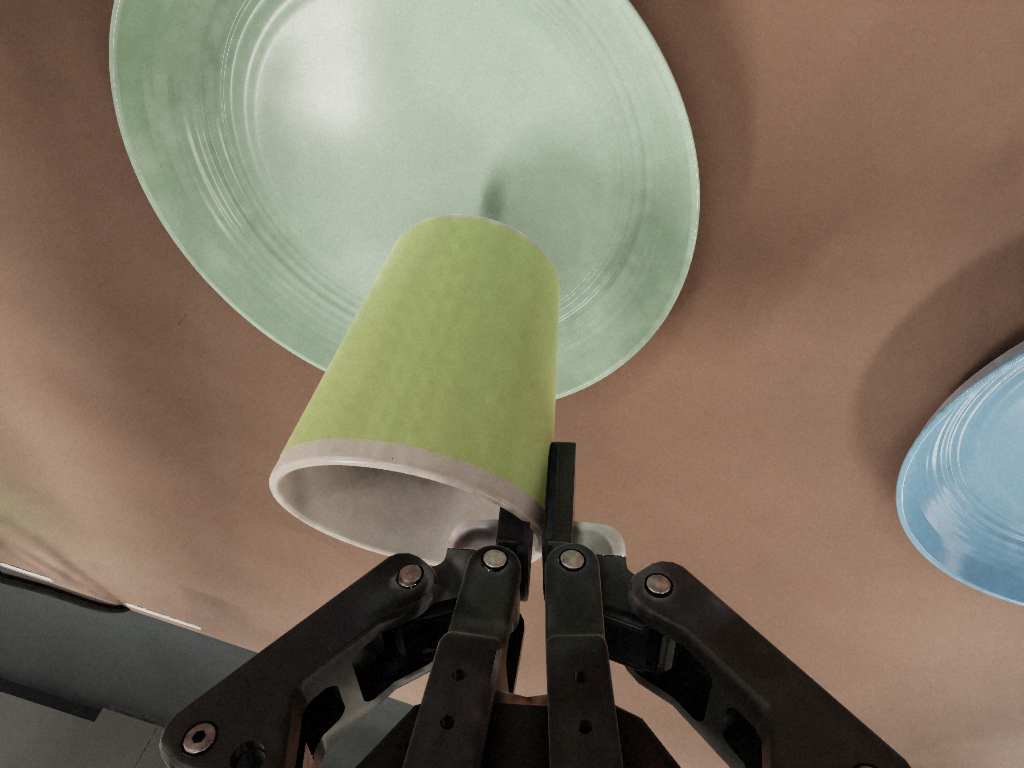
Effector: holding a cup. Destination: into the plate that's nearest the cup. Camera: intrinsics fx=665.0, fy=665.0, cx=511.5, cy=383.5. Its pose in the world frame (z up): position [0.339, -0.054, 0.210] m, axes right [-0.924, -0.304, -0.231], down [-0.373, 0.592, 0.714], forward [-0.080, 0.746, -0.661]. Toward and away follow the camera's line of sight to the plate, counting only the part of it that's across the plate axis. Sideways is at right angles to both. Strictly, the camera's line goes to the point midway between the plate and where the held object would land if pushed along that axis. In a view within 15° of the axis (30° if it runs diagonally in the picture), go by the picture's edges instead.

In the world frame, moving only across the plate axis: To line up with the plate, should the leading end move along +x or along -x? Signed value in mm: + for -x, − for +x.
-33
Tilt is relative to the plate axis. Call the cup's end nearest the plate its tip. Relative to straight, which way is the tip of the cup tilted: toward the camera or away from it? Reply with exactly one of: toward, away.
toward
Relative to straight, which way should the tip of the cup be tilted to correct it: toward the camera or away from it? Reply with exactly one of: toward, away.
away
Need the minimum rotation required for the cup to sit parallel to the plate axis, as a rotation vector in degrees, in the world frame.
[10, 6, 0]
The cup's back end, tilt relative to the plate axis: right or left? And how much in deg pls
right, 8°
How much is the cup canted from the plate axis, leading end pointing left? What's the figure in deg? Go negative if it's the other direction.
+8
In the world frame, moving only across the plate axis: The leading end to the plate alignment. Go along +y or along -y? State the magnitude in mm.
-y, 2 mm
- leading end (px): (477, 272)
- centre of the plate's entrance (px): (395, 214)
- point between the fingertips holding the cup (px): (544, 471)
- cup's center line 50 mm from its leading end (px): (442, 398)
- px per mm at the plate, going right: 3.0
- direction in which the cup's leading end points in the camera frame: [0.18, -0.84, 0.51]
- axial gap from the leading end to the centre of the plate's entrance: 9 mm
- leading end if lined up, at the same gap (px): (386, 229)
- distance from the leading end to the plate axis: 33 mm
